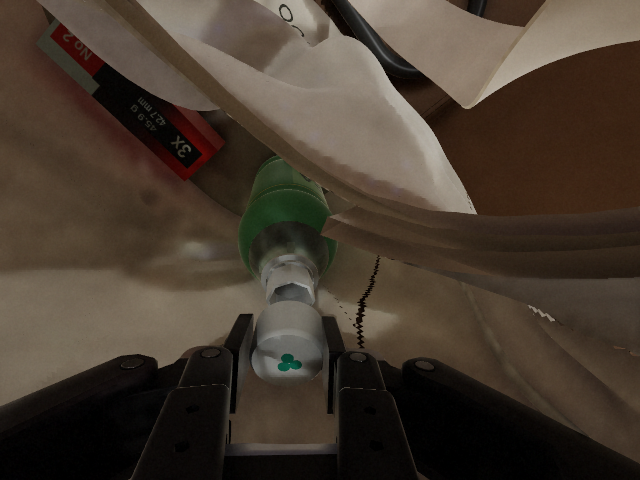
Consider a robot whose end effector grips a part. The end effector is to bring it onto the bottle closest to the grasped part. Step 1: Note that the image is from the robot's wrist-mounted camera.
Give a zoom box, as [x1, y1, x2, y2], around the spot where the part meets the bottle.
[230, 250, 370, 390]
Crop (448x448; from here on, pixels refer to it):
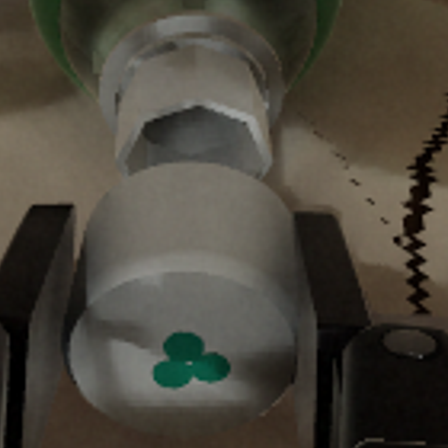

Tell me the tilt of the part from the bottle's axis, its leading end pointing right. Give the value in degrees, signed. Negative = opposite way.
4

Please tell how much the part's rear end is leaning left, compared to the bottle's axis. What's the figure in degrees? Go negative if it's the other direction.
4

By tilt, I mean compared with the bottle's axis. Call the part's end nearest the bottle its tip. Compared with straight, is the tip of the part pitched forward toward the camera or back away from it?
The tip is pitched back away from the camera.
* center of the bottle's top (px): [194, 162]
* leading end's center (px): [192, 249]
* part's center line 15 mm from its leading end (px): [185, 332]
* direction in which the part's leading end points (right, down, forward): [-0.03, -0.42, 0.90]
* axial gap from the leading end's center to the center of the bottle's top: 19.3 mm
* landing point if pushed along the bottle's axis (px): [190, 161]
